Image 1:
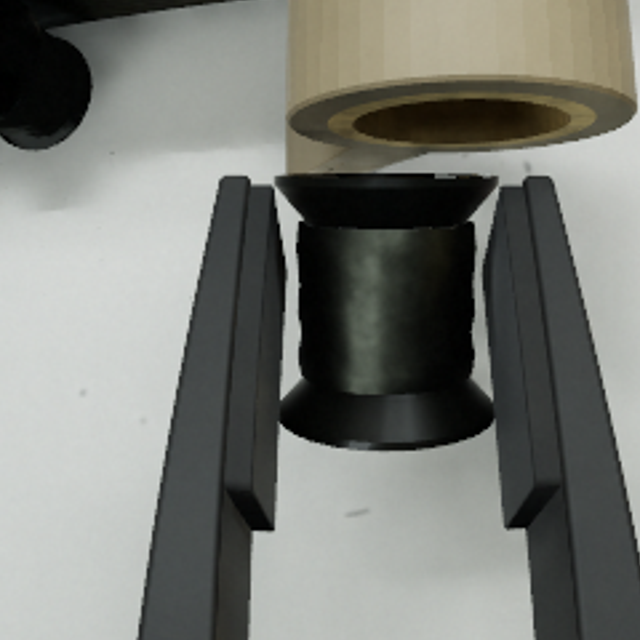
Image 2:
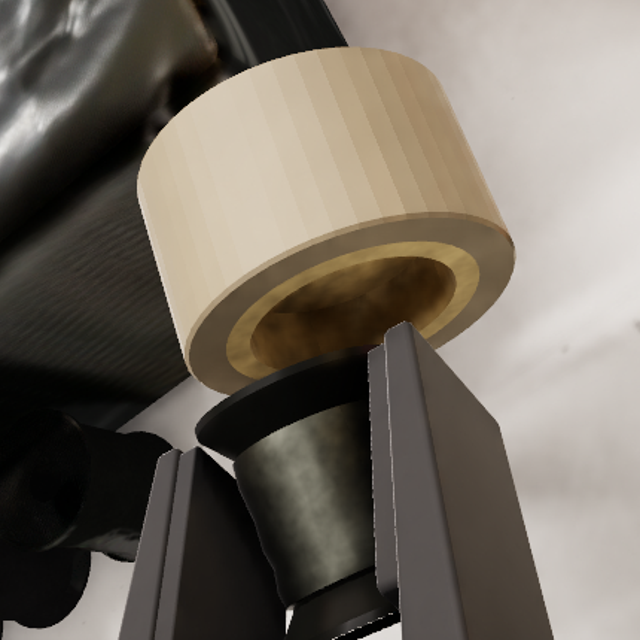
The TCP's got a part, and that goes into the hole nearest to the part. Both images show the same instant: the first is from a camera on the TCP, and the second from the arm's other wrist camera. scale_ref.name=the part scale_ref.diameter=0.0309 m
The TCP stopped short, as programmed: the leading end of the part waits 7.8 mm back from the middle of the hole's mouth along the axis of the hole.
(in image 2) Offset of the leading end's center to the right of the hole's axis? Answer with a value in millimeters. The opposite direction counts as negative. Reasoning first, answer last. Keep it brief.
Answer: Leading end at (296, 394), hole at (354, 317)
Gap along the axis ≈ 7.8 mm
Pushed straight in, it lands at (280, 347)
Its miss has a component of 79.5 px left
Scale that way ≈ 6.83 px/mm
Offset = 79.5 / 6.83 = 11.6 mm
So: -11.6

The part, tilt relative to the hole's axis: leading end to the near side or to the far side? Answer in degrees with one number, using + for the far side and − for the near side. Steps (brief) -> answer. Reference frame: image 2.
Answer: If it were straight, the part would be seen about 67° from end-on
It's seen about 76° from end-on
Its back end leans 76 - 67 = 9° to the far side, so its leading end points to the near side
So: -9

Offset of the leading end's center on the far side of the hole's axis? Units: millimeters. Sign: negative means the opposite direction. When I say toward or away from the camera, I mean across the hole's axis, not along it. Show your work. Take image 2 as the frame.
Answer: Image 2: leading end at (296, 394), hole at (354, 317)
Image 1: leading end at (386, 175), hole at (461, 124)
Let g be the gap along the axis, d the offset away from image 2's camera, and s the offset to the right in image 2
s ≈ -11.6 mm
In image 2 it looks 7.4 mm out along the axis: 0.91 g + 0.42 d + 0.02 s = 7.4
In image 1 it looks -10.6 mm across the axis (right is positive): -0.52 d + 0.85 s = -10.6
Solving: g = 7.7 mm, d = 1.4 mm
So: +1.4
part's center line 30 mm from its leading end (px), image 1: (386, 386)
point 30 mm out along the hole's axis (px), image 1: (466, 333)
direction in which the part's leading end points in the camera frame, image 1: [0.00, -1.00, -0.03]
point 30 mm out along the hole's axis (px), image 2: (424, 506)
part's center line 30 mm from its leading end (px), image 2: (376, 593)
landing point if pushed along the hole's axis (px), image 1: (385, 119)
